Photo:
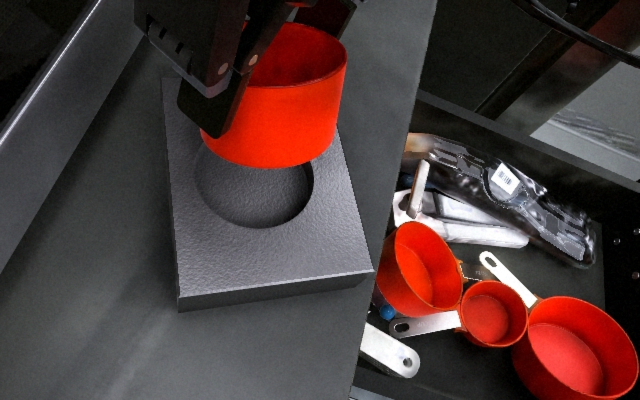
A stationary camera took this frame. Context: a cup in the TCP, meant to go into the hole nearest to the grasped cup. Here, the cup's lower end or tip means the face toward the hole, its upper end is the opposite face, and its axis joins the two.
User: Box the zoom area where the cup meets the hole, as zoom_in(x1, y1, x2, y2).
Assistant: zoom_in(120, 0, 420, 300)
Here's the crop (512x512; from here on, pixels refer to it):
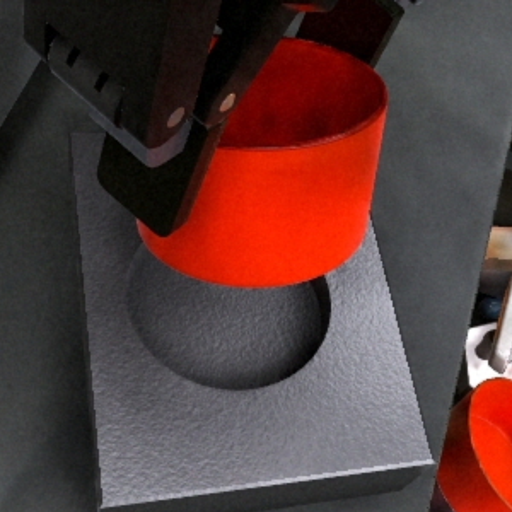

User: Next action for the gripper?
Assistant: Tilt the cup's upper end 15 degrees right and 21 degrees towards the camera, pivoting on its lower end. Then push it straight in.
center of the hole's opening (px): [231, 294]
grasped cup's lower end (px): [253, 223]
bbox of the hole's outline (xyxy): [125, 208, 331, 389]
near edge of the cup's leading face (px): [221, 289]
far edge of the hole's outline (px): [256, 214]
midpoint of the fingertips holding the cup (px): [229, 160]
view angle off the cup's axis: 57 degrees
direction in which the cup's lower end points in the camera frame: [-0.07, 0.75, 0.66]
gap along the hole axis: 39.0 mm
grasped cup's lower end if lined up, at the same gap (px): [253, 225]
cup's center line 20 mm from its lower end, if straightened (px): [267, 179]
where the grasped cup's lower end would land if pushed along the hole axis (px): [232, 293]
